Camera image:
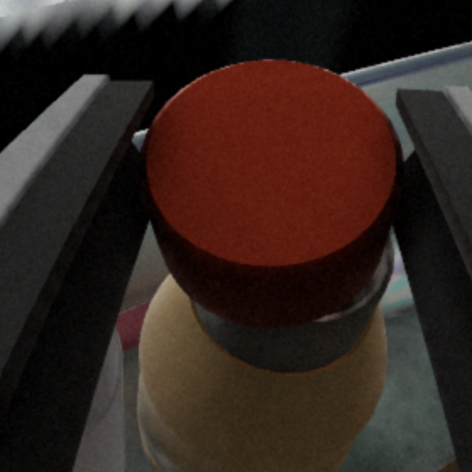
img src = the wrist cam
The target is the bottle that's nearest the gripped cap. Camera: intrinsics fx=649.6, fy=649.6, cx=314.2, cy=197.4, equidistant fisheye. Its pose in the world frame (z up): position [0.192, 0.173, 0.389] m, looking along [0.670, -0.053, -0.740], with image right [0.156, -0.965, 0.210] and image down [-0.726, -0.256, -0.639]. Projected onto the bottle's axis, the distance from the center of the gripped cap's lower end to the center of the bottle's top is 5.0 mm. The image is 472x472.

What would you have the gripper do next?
Tilt the gripped cap's top 7° right and 11° away from the camera, pivoting on its lower end. Shift the gripped cap 5.6 mm right and 1.2 mm away from the camera. Then push it straight on.

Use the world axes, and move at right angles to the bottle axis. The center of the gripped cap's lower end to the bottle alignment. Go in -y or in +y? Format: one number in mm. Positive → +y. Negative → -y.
-5.6

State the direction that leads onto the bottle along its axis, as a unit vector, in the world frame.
[0.00, 0.00, -1.00]

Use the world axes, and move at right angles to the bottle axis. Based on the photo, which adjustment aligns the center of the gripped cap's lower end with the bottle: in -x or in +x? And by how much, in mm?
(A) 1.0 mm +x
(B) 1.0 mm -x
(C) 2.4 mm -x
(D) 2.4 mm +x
A

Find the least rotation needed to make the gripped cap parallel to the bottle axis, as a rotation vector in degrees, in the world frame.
[8, 11, 0]

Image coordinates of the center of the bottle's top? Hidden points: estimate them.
(299, 239)

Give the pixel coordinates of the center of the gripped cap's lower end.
(272, 218)

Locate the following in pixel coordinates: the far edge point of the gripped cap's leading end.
(297, 129)

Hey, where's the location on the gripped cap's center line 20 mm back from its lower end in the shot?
(271, 151)

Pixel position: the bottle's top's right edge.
(394, 267)

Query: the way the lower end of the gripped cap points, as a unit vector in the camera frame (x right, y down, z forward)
[-0.05, 0.52, 0.85]

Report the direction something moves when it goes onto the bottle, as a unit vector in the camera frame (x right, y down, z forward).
[-0.21, 0.64, 0.74]

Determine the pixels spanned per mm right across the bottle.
5.6

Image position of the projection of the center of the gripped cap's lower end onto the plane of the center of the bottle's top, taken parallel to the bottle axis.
(267, 235)
